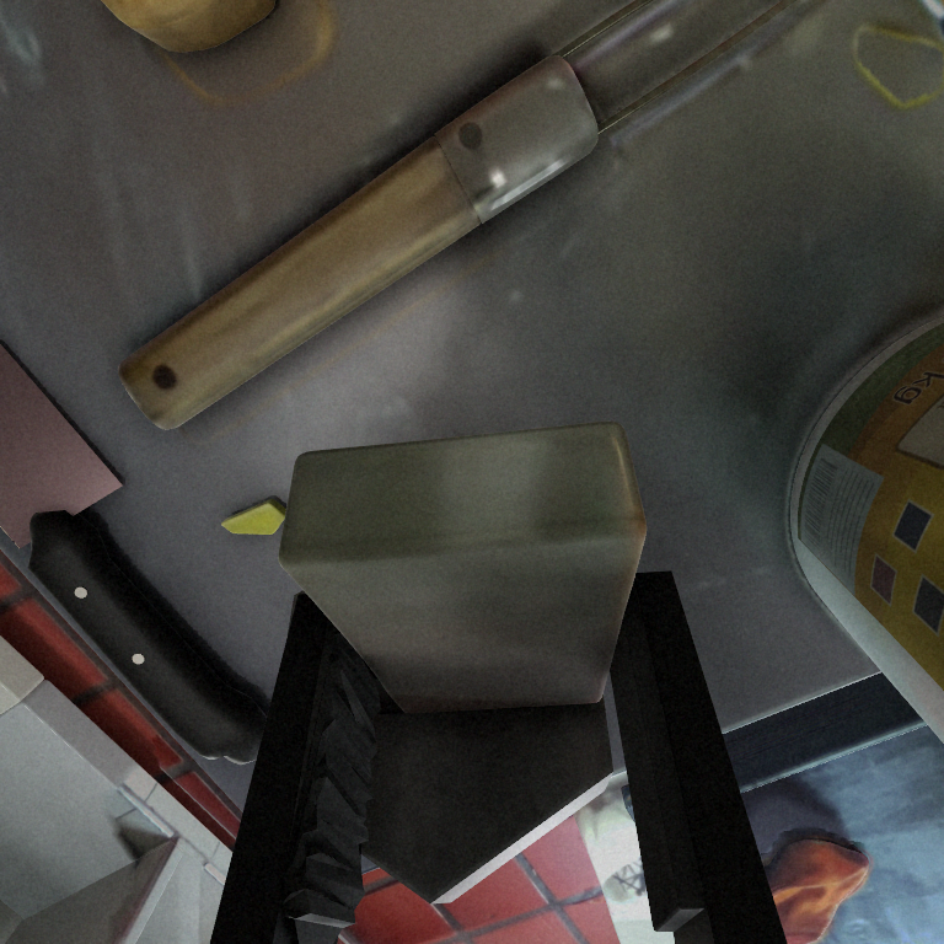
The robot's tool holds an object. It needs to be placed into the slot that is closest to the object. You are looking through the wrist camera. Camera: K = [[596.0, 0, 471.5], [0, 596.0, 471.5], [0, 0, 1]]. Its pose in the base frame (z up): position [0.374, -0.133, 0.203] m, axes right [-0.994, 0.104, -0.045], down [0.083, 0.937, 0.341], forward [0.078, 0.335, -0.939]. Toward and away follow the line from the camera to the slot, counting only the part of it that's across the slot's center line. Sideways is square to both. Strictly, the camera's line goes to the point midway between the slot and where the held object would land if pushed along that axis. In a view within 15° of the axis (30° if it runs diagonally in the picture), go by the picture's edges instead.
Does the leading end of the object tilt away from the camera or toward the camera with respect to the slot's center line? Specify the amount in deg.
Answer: away, 1°

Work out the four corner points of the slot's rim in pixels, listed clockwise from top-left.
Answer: (344, 640), (530, 631), (535, 708), (336, 716)

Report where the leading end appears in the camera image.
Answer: (498, 671)

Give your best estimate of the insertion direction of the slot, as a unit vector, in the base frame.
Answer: [0.00, 0.82, -0.57]

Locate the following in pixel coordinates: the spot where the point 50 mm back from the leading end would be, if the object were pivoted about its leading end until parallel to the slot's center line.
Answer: (476, 584)

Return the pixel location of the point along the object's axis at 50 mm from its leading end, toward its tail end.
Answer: (477, 587)

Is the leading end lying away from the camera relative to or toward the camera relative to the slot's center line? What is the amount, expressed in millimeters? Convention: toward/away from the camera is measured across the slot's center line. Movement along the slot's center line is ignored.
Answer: toward, 6.3 mm

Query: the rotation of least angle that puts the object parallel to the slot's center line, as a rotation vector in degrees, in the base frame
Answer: [1, 0, 0]

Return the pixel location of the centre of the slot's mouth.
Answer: (435, 672)

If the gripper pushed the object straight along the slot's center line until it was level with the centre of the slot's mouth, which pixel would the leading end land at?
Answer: (498, 672)

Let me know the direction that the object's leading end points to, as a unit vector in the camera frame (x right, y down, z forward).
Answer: [0.11, 0.56, 0.82]

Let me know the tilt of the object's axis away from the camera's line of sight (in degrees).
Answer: 16°

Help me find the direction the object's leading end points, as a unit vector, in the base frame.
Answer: [0.00, 0.81, -0.58]
